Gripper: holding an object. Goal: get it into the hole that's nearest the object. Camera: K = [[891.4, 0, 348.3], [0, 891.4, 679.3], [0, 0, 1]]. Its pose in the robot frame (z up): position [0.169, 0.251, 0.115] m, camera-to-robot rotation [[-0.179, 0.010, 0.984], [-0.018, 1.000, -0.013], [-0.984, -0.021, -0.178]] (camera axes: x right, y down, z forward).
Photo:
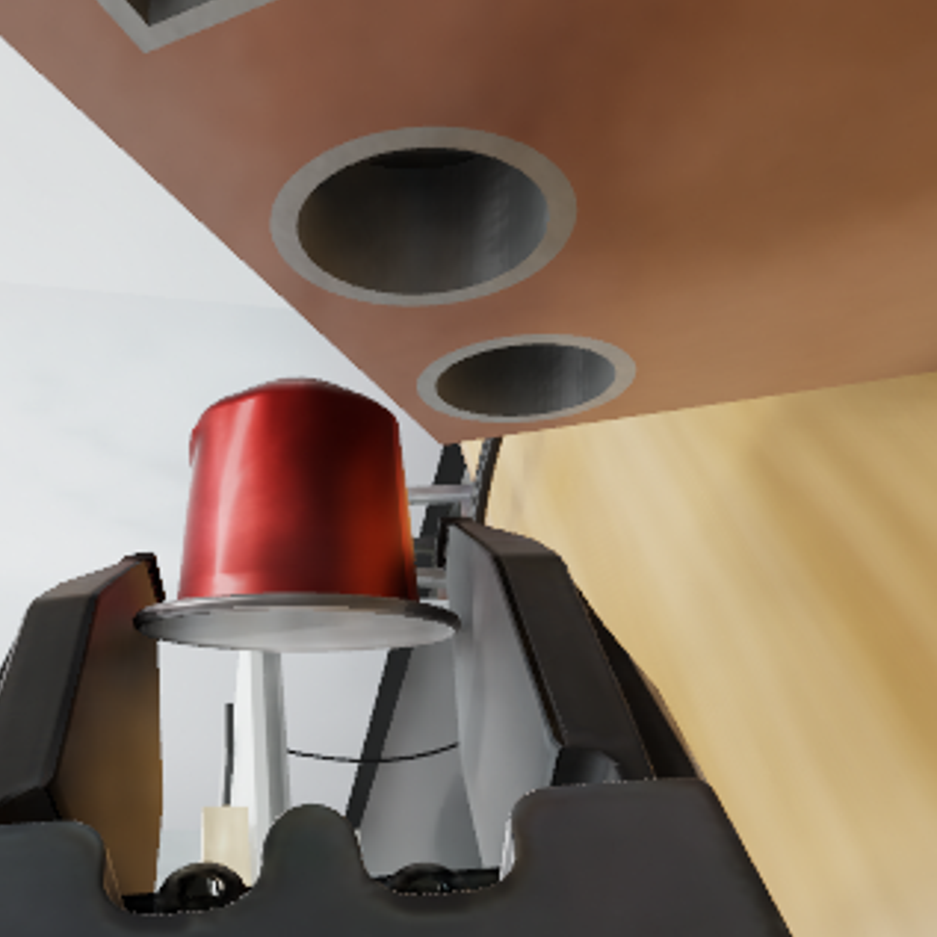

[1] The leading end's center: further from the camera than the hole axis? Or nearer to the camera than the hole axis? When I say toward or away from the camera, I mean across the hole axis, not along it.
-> further
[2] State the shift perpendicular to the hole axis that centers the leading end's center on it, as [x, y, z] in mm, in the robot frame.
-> [-7.1, -0.5, -12.8]
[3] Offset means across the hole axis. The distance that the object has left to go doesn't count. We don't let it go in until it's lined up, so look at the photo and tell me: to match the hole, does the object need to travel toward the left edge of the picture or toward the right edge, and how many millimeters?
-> Toward the right edge, 13.9 mm
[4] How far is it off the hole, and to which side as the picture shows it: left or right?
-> 13.9 mm to the left
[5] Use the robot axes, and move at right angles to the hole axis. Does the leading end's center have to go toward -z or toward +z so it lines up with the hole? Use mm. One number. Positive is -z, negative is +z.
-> 12.8
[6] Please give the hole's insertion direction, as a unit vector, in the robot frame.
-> [0.07, -1.00, 0.00]
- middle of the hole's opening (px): x=421, y=231
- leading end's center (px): x=299, y=396
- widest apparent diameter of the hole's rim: 252 px
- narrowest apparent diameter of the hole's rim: 145 px
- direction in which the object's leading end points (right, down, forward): [0.00, -1.00, 0.08]
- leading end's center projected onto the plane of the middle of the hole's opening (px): x=300, y=254
